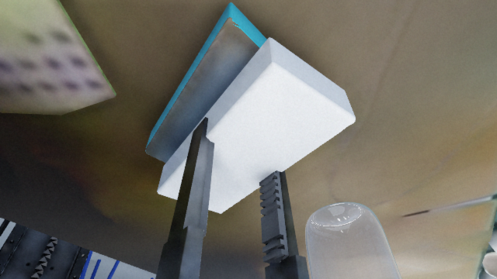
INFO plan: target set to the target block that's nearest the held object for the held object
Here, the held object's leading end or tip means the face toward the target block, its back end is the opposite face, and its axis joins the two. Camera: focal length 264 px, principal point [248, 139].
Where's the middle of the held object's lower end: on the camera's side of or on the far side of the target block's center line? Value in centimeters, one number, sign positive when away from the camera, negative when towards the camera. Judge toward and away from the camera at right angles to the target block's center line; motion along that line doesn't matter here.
-0.46

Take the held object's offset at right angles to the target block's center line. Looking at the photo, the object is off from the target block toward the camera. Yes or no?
Yes

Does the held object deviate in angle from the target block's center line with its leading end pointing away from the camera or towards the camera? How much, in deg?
1° towards

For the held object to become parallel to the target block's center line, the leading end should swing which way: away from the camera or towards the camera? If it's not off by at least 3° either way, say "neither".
neither

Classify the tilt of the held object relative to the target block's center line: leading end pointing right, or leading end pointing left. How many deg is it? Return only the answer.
0°

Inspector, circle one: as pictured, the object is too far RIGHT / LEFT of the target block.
Right

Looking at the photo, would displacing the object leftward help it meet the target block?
Yes

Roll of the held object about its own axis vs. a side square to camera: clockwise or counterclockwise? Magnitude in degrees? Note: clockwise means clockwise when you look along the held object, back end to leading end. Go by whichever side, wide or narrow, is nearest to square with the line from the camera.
34° clockwise

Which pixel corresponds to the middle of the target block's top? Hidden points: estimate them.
[210, 122]

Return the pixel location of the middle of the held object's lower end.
[240, 135]

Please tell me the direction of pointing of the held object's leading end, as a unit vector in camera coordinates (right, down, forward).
[-0.01, -0.75, 0.67]

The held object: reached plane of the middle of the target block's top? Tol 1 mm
no

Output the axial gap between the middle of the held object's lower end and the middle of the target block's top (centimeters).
1.30

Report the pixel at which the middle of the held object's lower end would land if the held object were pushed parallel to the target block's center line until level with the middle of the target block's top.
[240, 119]

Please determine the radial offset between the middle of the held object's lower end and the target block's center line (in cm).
1.78
